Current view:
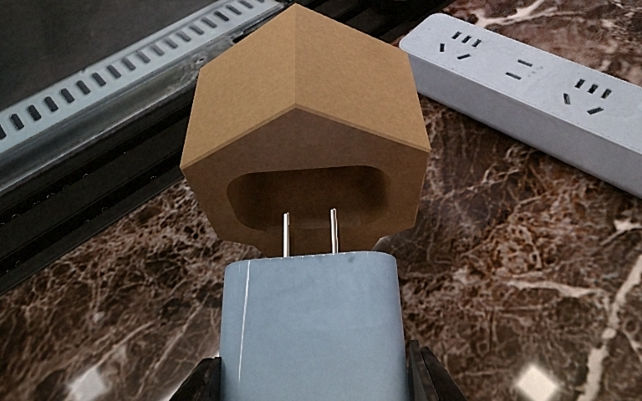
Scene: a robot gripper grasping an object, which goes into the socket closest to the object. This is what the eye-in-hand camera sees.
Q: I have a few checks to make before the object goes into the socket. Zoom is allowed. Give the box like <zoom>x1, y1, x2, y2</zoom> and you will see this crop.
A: <zoom>100, 21, 480, 401</zoom>
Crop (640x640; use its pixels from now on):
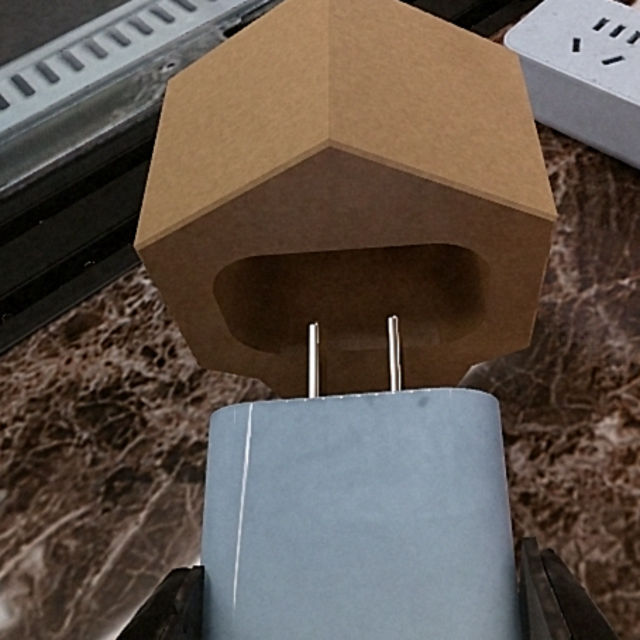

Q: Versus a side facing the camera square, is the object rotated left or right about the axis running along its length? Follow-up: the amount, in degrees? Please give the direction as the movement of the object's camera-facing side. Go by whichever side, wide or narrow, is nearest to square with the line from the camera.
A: left, 11 degrees

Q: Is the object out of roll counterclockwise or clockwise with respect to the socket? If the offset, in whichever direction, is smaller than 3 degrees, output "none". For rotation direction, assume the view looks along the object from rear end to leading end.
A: counterclockwise

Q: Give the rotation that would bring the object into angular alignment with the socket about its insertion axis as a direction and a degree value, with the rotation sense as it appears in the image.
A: clockwise 7 deg

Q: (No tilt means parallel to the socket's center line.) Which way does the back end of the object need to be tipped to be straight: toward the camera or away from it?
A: The back end needs to be tipped toward the camera.

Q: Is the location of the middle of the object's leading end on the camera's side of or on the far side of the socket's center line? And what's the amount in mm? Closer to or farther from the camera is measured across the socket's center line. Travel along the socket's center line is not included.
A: far side, 1.6 mm

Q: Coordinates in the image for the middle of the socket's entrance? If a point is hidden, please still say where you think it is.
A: (354, 304)

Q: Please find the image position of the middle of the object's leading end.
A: (356, 322)

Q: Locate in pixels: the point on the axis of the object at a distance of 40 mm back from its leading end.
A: (361, 588)

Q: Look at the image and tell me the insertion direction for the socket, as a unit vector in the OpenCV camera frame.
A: [-0.03, -0.82, 0.57]

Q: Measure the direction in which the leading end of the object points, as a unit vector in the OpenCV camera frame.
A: [-0.03, -0.91, 0.41]

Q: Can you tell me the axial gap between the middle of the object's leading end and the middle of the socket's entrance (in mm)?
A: 2.5 mm

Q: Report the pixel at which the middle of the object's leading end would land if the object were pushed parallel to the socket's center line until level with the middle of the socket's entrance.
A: (356, 310)
